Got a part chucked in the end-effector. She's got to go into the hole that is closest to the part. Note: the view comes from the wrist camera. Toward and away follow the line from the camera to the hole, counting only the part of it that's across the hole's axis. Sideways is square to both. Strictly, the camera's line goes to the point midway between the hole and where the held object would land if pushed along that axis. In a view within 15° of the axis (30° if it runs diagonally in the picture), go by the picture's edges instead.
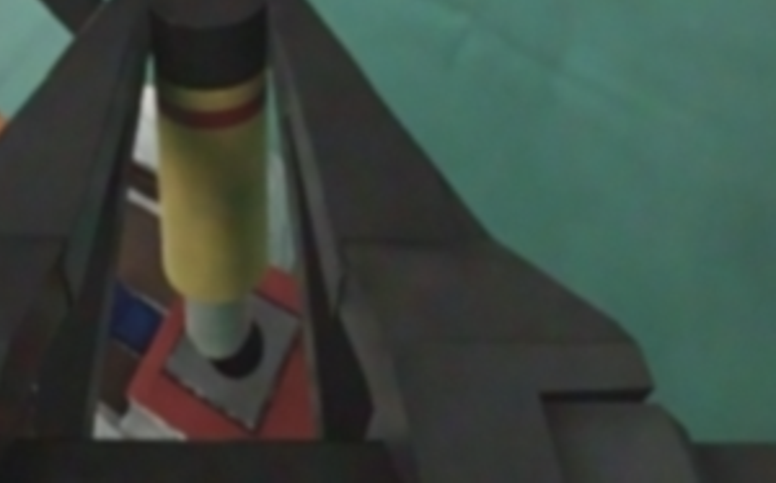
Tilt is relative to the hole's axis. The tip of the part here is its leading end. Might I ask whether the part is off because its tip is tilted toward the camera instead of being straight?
Yes
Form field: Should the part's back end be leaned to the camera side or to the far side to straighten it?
The back end should be leaned 18° to the camera side.
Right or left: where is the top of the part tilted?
right
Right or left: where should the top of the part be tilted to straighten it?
left
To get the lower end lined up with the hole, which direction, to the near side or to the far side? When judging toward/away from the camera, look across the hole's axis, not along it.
Far side
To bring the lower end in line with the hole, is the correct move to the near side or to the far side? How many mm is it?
7 mm to the far side
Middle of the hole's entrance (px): (235, 345)
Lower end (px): (218, 333)
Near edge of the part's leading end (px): (231, 358)
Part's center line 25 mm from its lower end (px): (216, 243)
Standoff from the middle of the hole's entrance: 33 mm
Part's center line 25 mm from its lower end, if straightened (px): (200, 290)
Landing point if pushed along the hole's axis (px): (237, 377)
